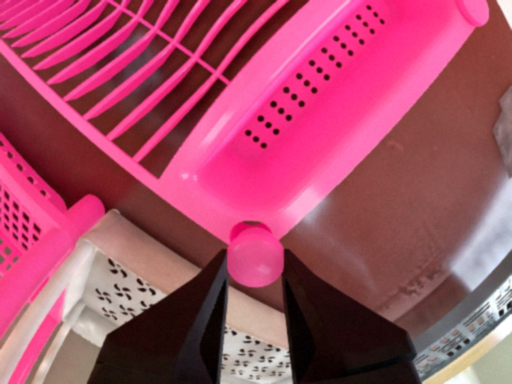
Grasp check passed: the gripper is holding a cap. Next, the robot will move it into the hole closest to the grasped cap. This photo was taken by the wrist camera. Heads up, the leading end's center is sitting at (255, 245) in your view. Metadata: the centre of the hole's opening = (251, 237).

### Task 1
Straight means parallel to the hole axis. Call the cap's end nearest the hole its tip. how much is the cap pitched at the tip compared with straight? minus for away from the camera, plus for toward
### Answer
-10°
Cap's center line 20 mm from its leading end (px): (255, 264)
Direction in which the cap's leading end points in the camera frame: [-0.01, -0.25, 0.97]
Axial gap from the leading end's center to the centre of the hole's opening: 3.3 mm
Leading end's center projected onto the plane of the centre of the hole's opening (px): (255, 242)
